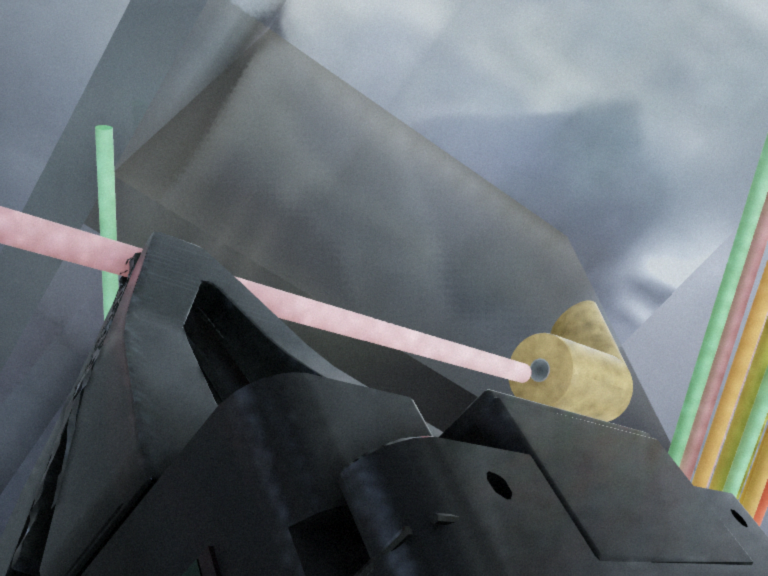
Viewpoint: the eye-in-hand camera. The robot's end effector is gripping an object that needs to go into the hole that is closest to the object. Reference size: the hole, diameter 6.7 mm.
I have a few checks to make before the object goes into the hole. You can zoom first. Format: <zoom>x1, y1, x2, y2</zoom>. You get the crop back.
<zoom>460, 300, 570, 410</zoom>
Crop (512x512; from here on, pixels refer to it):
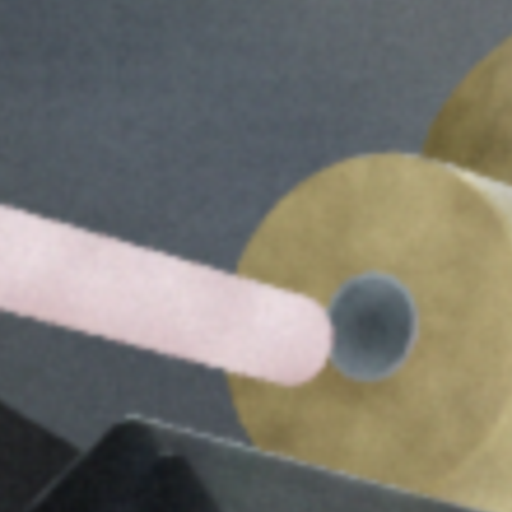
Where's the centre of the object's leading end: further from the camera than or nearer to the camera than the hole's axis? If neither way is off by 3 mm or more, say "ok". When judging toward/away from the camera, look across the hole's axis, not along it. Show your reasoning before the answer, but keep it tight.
Leading end at (293, 340), hole at (369, 326)
Gap along the axis ≈ 10.6 mm
Pushed straight in, it lands at (380, 364)
Its miss has a component of 20.3 px nearer to the camera
Scale that way ≈ 12.67 px/mm
Offset = 20.3 / 12.67 = 1.6 mm
Answer: ok
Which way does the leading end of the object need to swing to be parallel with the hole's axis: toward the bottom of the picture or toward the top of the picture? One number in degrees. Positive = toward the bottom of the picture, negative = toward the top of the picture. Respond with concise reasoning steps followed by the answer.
Leading end at (293, 340)
20 mm back along its center line: (111, 288)
If it were straight, that would be at (111, 290)
The difference has a component of 1.2 px toward the top of the picture
At about 16.29 px/mm, that's 1.2 / 16.29 = 0.1 mm
Its back end leans asin(0.1 / 20) = 0° that way
Answer: 0
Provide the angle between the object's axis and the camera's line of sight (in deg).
35
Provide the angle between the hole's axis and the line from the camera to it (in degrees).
34
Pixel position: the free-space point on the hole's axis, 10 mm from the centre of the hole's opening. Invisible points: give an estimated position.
(287, 302)
